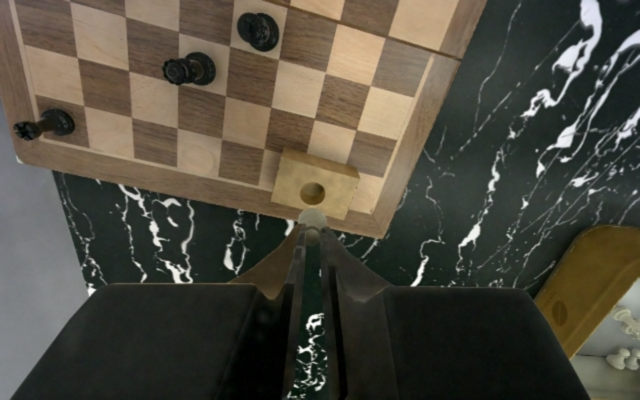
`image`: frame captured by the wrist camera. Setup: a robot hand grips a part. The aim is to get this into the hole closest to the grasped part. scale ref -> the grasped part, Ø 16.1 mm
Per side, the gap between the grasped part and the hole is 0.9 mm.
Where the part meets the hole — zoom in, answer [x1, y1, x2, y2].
[270, 140, 390, 260]
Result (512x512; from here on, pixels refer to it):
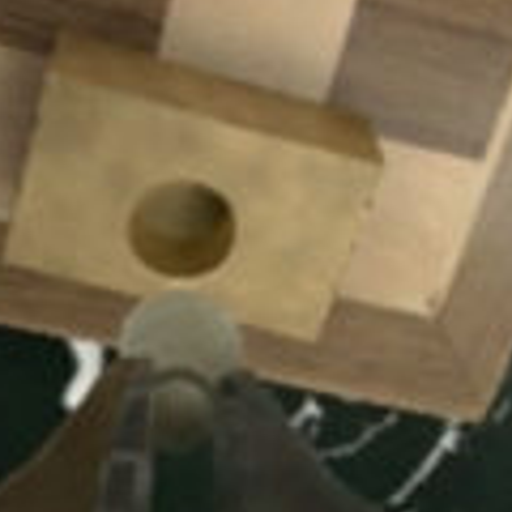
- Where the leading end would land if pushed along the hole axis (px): [182, 220]
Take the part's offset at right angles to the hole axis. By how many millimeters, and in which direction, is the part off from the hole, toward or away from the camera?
1.8 mm toward the camera
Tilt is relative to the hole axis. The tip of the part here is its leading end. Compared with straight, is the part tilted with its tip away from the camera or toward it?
It's tilted with its tip away from the camera.
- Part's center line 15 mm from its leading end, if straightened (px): [180, 407]
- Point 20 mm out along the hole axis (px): [180, 289]
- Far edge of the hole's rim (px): [181, 278]
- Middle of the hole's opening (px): [181, 230]
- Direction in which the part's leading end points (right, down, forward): [-0.01, -0.35, 0.94]
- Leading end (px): [181, 343]
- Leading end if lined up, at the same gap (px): [179, 355]
